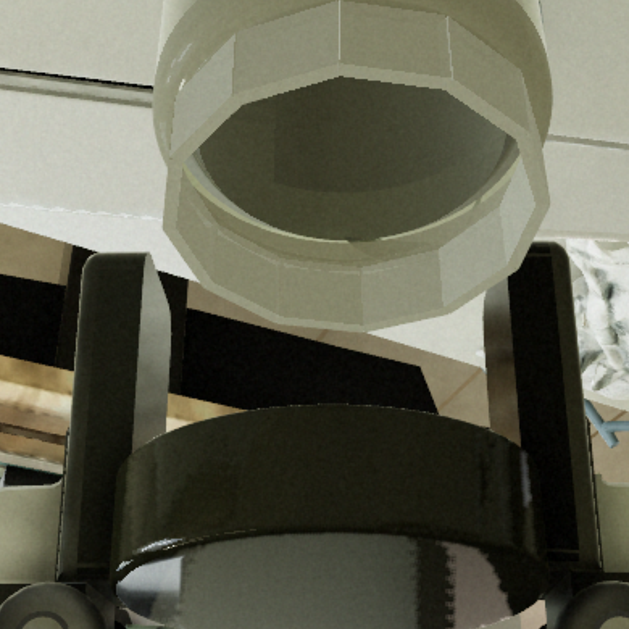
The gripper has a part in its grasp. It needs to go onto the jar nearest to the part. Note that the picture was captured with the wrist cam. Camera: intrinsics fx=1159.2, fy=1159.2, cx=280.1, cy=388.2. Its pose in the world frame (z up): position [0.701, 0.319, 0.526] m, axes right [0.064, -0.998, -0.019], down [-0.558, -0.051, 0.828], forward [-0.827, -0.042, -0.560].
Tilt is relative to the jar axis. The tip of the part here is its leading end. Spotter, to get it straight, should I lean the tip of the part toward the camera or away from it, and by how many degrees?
Away from the camera, 8.8°
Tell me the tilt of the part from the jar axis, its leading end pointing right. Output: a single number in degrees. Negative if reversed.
-0.3
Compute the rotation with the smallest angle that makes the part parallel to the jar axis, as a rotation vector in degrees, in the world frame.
[-1, 9, 0]
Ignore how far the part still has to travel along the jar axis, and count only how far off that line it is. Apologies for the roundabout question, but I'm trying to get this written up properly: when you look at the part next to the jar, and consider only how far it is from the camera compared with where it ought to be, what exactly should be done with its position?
Move it closer to the camera
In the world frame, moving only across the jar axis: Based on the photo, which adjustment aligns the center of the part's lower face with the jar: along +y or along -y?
-y
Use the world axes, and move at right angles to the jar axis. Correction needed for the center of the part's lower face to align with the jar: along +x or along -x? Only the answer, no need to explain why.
+x
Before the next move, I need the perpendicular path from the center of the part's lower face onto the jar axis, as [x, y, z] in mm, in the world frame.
[21.9, -0.6, 0.0]
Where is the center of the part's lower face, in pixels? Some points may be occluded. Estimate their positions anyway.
[326, 489]
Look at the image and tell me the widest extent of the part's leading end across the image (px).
421 px
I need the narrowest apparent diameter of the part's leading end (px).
149 px
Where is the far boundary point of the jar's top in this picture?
[352, 332]
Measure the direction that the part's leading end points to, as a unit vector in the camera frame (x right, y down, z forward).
[0.00, -0.90, 0.43]
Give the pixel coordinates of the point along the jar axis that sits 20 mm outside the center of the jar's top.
[356, 381]
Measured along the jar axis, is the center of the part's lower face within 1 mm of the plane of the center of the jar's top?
No
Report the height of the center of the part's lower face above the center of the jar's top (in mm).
19 mm
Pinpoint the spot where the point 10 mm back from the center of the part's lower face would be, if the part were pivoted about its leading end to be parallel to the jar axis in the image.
[326, 575]
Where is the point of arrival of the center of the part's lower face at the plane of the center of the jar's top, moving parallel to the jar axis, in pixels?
[325, 345]
